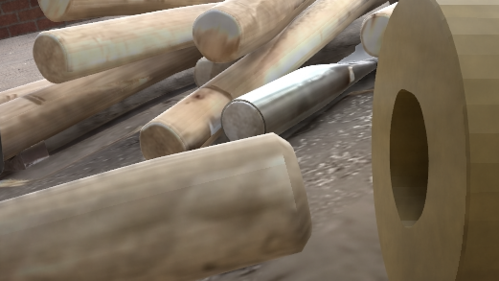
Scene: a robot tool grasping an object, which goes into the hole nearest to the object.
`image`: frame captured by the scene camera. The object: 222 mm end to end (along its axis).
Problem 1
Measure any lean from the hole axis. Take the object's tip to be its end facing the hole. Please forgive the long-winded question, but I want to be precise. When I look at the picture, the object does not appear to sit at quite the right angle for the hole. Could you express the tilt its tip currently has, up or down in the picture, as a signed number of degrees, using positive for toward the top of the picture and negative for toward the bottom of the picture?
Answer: +13.6°
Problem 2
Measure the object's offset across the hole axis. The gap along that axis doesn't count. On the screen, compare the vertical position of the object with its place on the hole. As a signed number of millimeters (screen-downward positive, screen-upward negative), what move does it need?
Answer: -8.4 mm
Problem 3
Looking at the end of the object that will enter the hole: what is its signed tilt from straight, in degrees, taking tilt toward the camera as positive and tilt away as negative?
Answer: -3.0°
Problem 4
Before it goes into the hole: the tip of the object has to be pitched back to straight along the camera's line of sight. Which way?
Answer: Toward the lens
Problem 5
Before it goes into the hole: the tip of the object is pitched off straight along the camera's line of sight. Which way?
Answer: Away from the lens
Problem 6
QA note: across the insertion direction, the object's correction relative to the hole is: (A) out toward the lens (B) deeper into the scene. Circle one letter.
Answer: A
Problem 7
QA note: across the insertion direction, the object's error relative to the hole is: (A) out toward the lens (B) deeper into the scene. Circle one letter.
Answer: B
